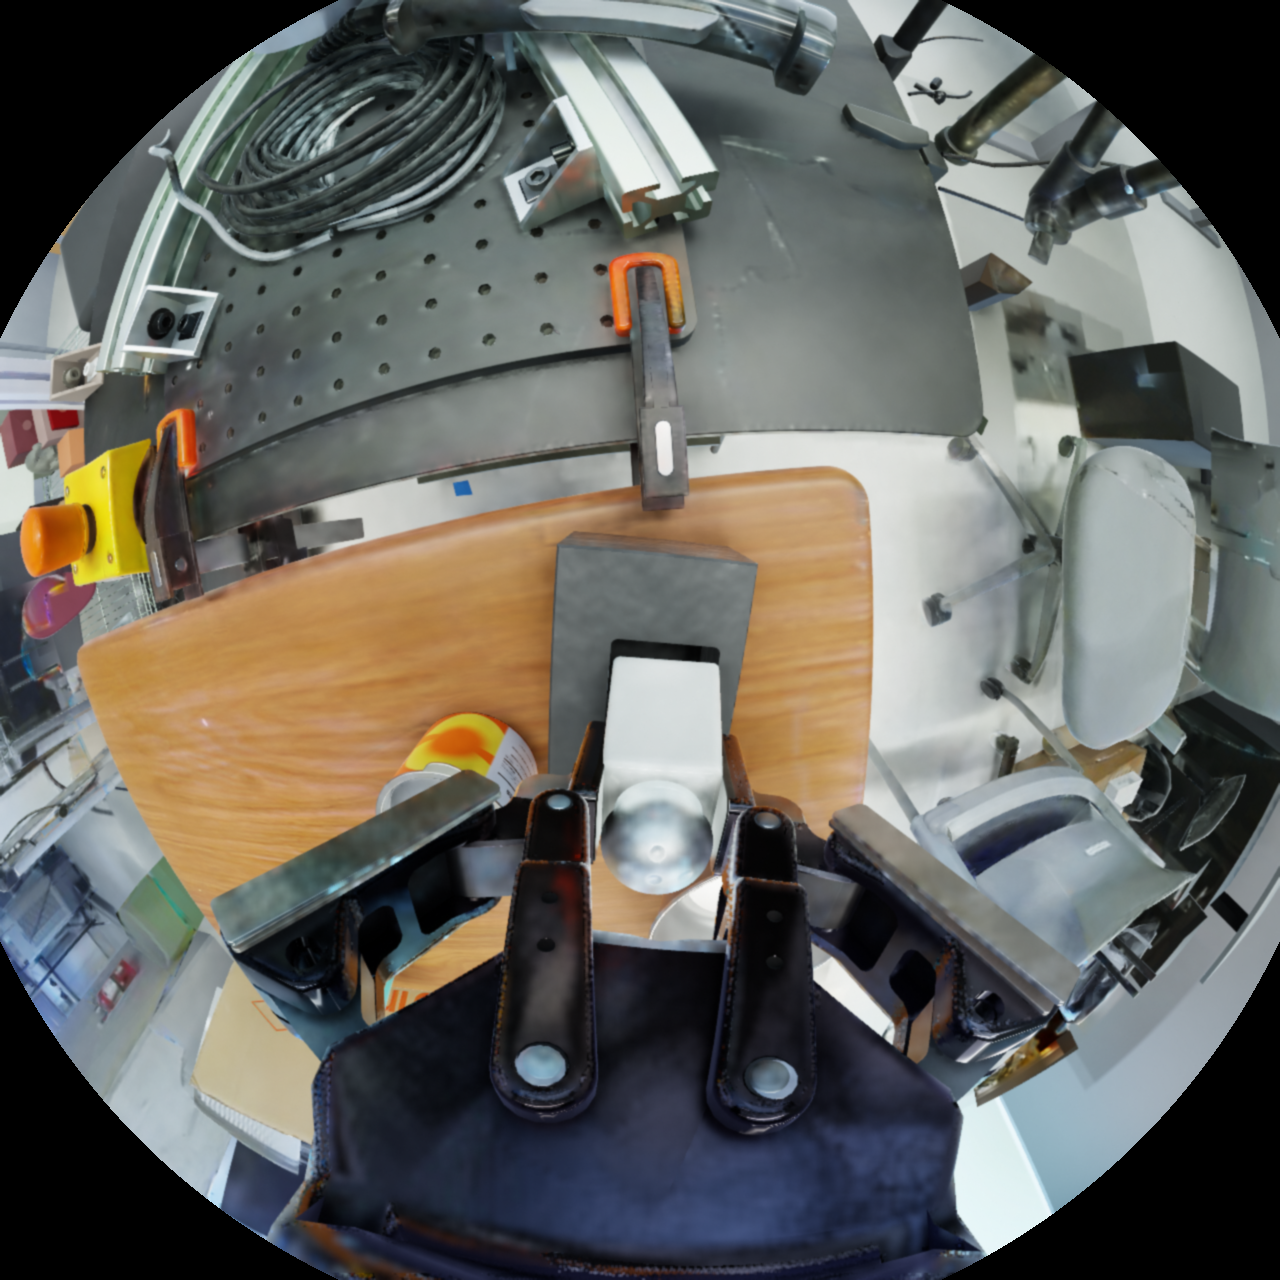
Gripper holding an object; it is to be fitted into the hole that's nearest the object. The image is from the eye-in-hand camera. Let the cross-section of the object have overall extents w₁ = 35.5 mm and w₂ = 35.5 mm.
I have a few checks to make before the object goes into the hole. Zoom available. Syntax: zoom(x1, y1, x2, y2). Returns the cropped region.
zoom(490, 560, 900, 970)
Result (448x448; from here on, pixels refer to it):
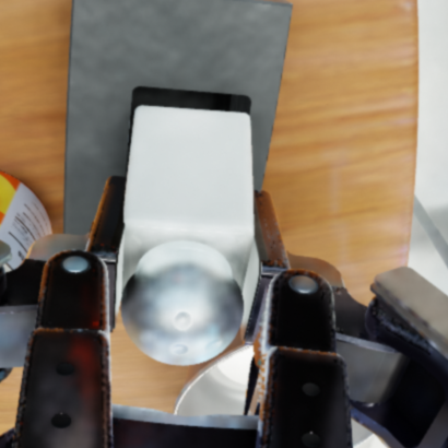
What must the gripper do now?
Swing the object's rear end 6° right and 3° towards the camera, pivoting on its leading end. Roll it 3° clockwise, as seen from its rear end. Shift the object 3 mm towards the camera. Then guide it straight in.
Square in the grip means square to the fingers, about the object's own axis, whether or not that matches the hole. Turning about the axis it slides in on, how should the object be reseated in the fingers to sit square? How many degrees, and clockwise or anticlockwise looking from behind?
2 degrees clockwise
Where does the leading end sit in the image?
(189, 158)
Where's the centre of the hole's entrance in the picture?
(186, 146)
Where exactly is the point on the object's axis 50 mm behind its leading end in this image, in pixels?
(184, 258)
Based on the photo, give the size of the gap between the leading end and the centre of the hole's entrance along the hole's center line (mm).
4 mm
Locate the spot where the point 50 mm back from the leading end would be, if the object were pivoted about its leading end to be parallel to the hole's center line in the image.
(203, 247)
